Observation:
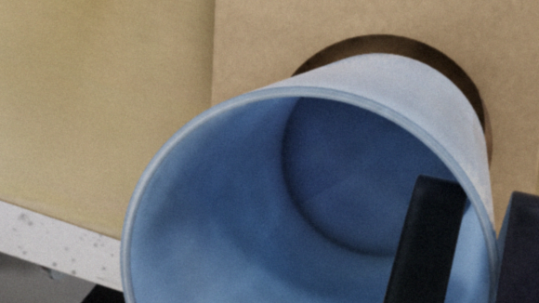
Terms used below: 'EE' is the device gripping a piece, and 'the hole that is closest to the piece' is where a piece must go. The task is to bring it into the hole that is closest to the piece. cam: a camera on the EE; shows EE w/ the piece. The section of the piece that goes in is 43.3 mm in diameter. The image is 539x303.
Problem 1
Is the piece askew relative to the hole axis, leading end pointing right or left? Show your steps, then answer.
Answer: Leading end at (381, 157)
50 mm back along its center line: (330, 238)
If it were straight, that would be at (376, 244)
The difference has a component of 46.4 px left
At about 7.05 px/mm, that's 46.4 / 7.05 = 6.6 mm
Its back end leans asin(6.6 / 50) = 8° that way, so its leading end points right
=> Right

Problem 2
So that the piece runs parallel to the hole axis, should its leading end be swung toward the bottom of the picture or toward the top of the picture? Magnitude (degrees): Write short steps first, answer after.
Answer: Leading end at (381, 157)
50 mm back along its center line: (330, 238)
If it were straight, that would be at (376, 244)
The difference has a component of 5.7 px toward the top of the picture
At about 6.67 px/mm, that's 5.7 / 6.67 = 0.9 mm
Its back end leans asin(0.9 / 50) = 1° that way, so its leading end points toward the bottom of the picture
=> Up, 1°
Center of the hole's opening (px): (380, 146)
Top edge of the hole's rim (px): (379, 33)
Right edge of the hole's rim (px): (492, 145)
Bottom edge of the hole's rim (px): (382, 252)
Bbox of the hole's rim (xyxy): [267, 34, 491, 252]
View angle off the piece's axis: 16°
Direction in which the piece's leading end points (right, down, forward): [0.09, -0.20, 0.98]

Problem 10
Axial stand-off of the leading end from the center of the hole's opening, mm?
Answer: Can't tell exactly from nearly end-on: about 0 to 19 mm. A side view would help.
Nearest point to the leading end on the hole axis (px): (380, 156)
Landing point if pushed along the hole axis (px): (382, 146)
